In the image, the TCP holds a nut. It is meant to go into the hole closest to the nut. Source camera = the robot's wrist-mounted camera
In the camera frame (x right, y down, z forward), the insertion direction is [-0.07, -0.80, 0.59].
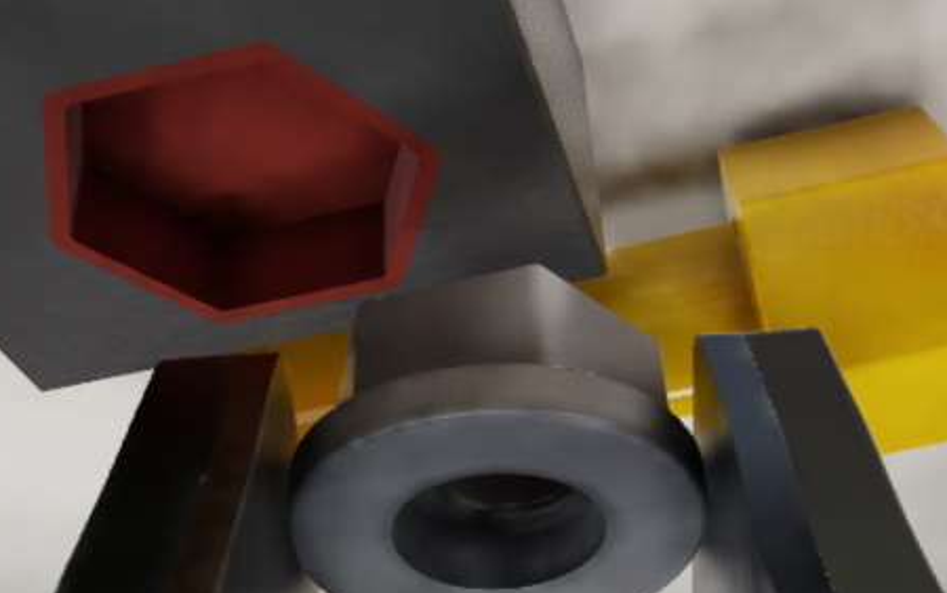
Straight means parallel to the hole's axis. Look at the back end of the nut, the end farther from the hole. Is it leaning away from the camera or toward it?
Toward it
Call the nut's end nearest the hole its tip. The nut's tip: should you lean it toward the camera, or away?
toward
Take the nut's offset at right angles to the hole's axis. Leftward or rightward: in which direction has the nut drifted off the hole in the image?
Rightward
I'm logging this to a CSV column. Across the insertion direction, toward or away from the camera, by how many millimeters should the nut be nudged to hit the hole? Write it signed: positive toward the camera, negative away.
1.2
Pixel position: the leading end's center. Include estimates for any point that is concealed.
[492, 373]
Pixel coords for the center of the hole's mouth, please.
[238, 198]
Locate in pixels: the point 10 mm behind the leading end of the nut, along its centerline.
[497, 509]
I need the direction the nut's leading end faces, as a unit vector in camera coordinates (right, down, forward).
[-0.06, -0.75, 0.66]
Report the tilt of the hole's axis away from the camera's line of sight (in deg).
49°
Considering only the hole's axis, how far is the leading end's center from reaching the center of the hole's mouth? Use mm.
13.0 mm
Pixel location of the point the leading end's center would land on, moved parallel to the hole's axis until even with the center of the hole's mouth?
[483, 214]
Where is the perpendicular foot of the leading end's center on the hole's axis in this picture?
[226, 362]
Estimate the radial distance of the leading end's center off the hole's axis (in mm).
16.2 mm
